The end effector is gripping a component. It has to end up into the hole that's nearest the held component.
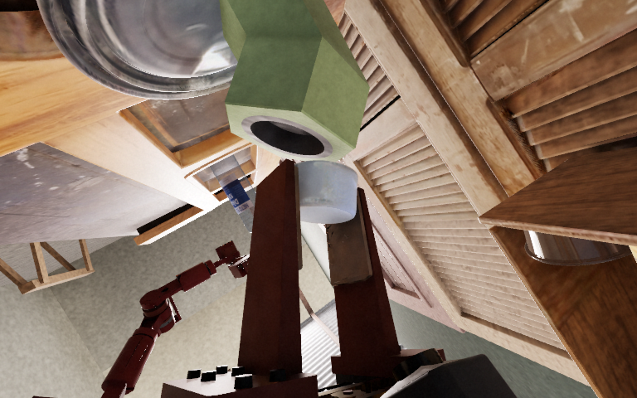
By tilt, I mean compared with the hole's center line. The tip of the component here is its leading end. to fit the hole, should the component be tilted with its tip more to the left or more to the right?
right

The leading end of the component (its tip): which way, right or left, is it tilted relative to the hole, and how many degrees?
Left, 9°

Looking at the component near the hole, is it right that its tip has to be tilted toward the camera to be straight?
Yes

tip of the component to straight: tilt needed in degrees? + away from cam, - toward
-11°

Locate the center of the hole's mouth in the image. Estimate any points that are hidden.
(287, 140)

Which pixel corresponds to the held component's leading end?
(321, 177)

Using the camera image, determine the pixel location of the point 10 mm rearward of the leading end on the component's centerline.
(320, 198)

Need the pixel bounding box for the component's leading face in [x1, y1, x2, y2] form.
[285, 160, 358, 190]

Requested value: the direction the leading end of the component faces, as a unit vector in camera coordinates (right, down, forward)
[0.06, -0.94, 0.33]

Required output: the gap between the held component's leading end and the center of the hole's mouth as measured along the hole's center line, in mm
12

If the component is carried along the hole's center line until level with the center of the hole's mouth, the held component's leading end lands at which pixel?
(328, 151)
